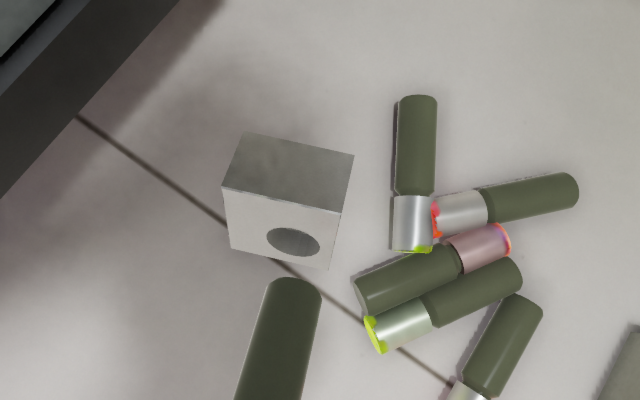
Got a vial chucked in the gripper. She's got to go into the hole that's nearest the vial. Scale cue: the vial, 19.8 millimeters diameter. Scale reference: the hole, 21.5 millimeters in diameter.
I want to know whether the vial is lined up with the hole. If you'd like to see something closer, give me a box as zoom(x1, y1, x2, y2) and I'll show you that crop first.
zoom(120, 130, 390, 400)
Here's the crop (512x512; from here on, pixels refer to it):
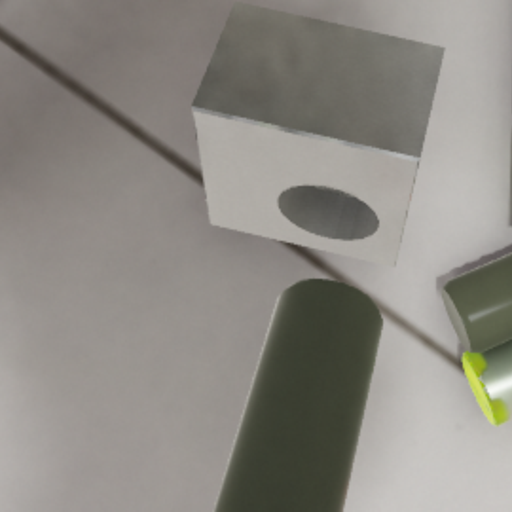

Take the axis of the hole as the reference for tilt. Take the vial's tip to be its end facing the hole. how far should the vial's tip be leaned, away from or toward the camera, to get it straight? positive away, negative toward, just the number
-5°

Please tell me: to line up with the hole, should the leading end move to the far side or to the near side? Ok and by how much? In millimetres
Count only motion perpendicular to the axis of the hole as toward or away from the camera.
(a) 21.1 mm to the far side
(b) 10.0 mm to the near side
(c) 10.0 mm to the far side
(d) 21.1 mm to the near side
c

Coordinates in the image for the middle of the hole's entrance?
[328, 213]

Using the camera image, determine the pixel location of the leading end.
[332, 304]

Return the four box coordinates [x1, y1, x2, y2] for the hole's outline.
[277, 185, 379, 240]

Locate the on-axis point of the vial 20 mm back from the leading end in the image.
[305, 407]

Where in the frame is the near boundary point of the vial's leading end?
[340, 279]

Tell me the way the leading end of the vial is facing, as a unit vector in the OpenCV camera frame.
[0.19, -0.76, 0.63]

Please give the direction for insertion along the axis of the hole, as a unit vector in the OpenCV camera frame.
[0.21, -0.80, 0.56]

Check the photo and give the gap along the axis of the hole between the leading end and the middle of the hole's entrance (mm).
23.1

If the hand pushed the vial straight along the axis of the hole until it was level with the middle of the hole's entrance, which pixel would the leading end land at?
[360, 197]
